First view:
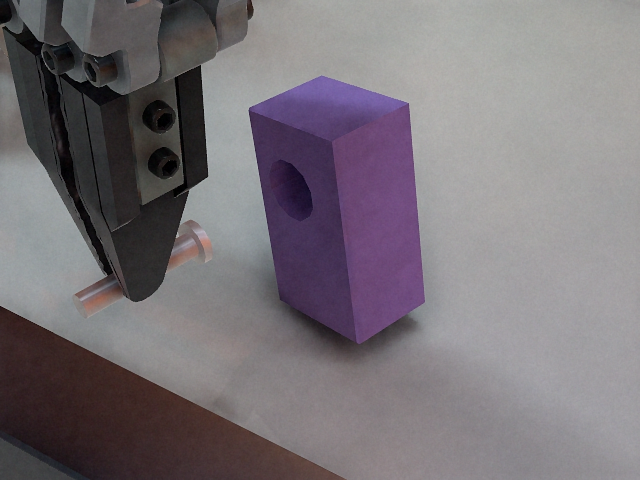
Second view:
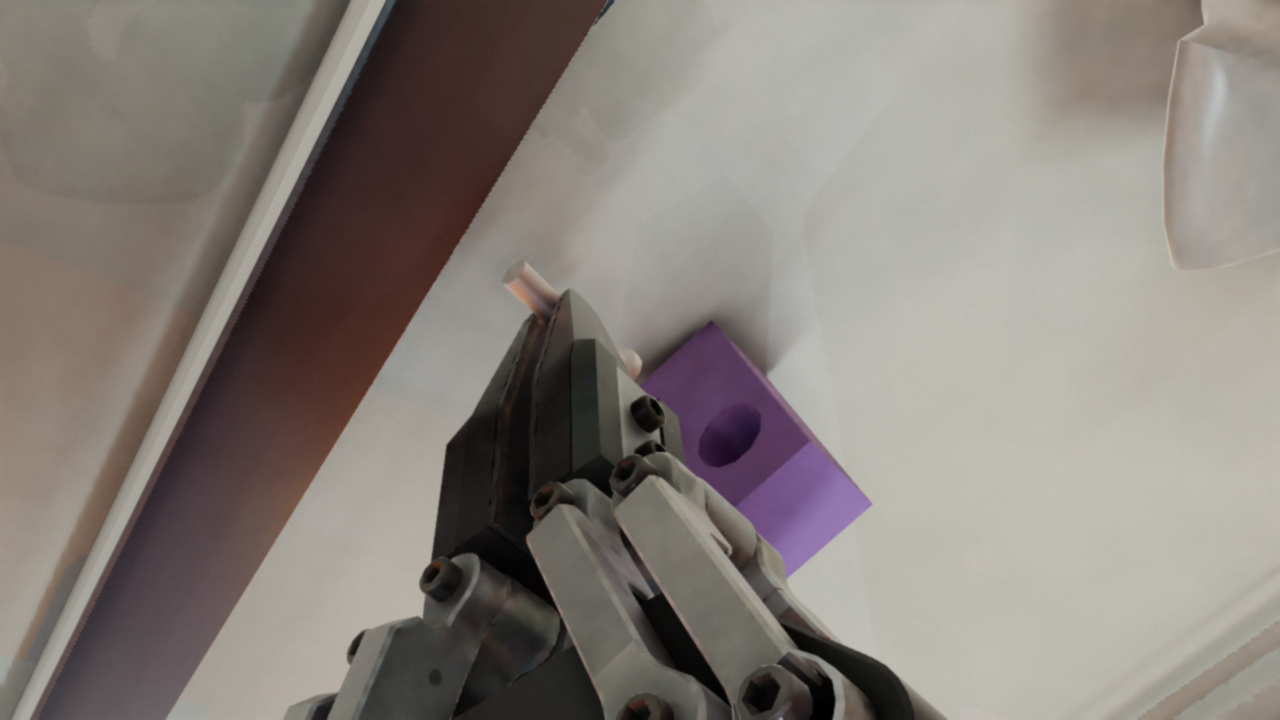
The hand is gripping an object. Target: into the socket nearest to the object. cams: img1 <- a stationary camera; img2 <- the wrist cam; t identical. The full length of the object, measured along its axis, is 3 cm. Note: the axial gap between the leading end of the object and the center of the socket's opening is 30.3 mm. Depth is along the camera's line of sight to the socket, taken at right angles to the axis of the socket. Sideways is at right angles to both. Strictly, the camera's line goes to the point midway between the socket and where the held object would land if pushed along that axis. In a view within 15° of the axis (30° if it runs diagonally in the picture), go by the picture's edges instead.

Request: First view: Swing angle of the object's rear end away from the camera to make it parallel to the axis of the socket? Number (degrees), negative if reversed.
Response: -2.1
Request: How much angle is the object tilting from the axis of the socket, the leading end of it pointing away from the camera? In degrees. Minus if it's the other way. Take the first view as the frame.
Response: -2.1
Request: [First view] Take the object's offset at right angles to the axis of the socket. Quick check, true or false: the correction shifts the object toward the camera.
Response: False
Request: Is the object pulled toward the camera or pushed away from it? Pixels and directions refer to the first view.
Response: pulled
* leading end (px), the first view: (199, 240)
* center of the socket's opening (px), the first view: (290, 190)
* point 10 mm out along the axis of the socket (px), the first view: (257, 207)
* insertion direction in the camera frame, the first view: [0.75, -0.41, 0.52]
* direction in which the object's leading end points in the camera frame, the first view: [0.75, -0.45, 0.49]
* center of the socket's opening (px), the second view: (729, 434)
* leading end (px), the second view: (621, 376)
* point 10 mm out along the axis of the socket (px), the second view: (700, 407)
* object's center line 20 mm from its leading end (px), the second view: (551, 308)
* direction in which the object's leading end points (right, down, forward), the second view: [0.62, 0.61, 0.49]
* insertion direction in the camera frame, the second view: [0.62, 0.58, 0.53]
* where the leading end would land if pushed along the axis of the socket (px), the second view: (714, 461)
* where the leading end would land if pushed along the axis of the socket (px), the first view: (304, 185)
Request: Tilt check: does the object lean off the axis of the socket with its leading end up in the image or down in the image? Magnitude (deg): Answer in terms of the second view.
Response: 1.1° down
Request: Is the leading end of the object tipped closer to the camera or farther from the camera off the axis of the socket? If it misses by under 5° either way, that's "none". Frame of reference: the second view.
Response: none
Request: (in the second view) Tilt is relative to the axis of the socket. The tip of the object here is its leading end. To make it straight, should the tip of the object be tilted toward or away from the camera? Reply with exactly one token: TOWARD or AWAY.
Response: AWAY
